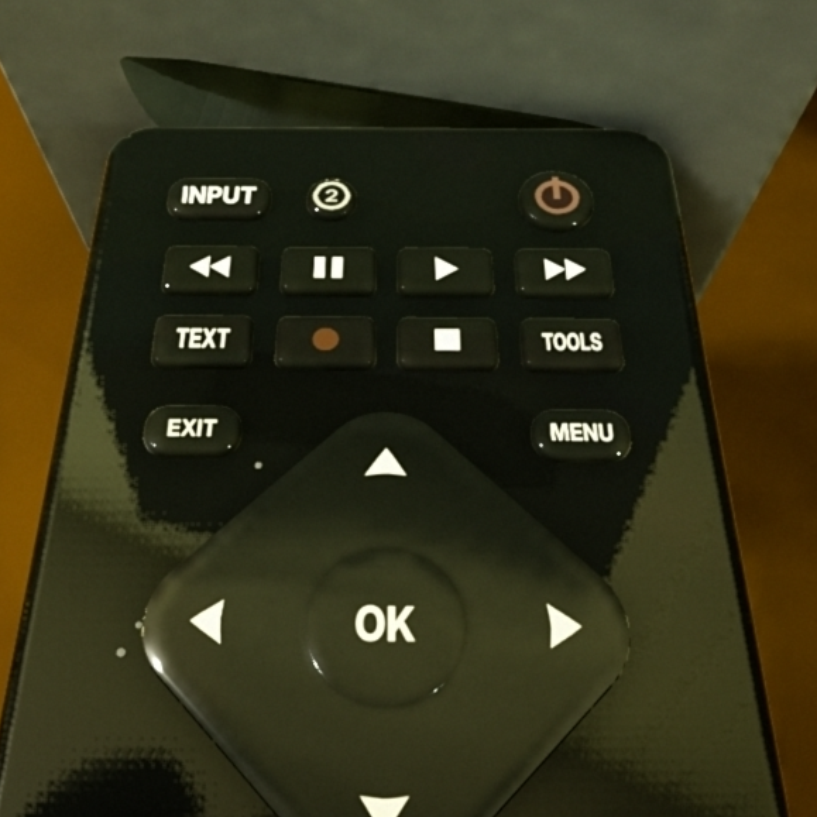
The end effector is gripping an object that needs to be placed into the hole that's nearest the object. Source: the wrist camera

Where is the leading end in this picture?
[386, 187]
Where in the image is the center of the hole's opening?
[378, 156]
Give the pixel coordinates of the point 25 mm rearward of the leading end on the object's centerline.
[385, 389]
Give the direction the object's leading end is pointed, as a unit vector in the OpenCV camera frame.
[0.02, -0.84, 0.54]
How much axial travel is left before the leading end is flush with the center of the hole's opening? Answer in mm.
5.5 mm
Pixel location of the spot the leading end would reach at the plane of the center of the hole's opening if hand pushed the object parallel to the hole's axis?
[396, 146]
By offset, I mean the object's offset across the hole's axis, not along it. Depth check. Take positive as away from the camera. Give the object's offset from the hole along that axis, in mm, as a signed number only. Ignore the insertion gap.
-2.6
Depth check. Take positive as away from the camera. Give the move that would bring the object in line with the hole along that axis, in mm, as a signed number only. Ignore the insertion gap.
+2.6
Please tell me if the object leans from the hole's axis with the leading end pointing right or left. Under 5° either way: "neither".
Left
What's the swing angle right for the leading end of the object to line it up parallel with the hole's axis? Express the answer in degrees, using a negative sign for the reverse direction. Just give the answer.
10.3
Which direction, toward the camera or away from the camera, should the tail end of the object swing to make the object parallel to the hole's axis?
Away
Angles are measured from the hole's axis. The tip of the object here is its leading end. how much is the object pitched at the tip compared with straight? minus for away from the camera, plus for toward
-7.8°
